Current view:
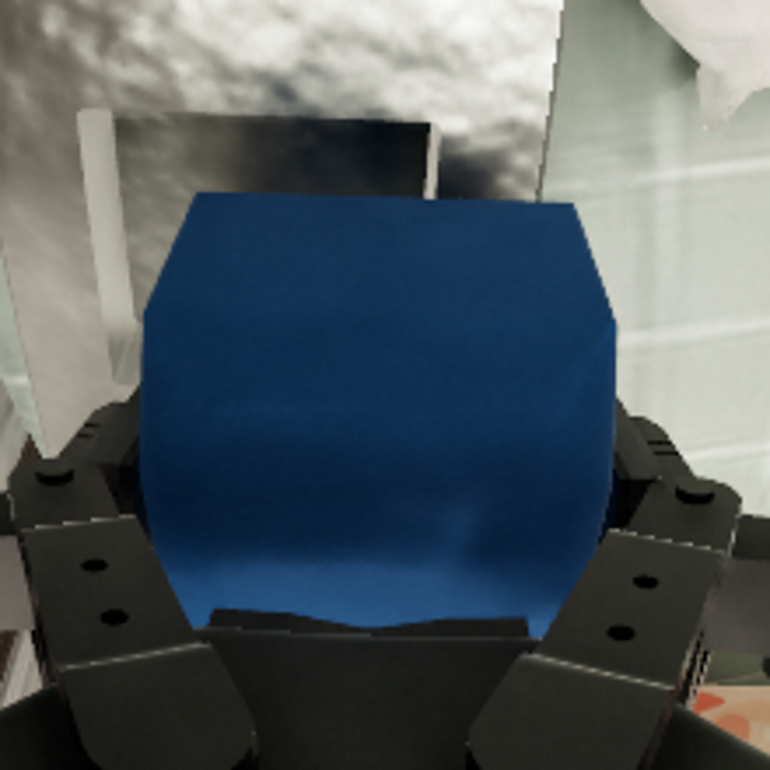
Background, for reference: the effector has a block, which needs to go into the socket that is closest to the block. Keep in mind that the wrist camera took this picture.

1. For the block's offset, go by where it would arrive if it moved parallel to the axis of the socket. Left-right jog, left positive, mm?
24 mm
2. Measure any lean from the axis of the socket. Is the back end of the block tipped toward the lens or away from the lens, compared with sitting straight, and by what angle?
Toward the lens, 4°
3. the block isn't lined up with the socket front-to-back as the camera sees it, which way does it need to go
forward, toward the camera
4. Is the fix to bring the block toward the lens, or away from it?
Toward the lens, 3 mm.
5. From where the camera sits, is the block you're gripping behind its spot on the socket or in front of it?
Behind
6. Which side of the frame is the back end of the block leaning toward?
Left
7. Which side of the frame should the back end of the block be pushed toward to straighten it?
Right
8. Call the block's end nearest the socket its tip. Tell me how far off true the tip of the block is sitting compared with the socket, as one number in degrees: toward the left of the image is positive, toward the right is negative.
-2°
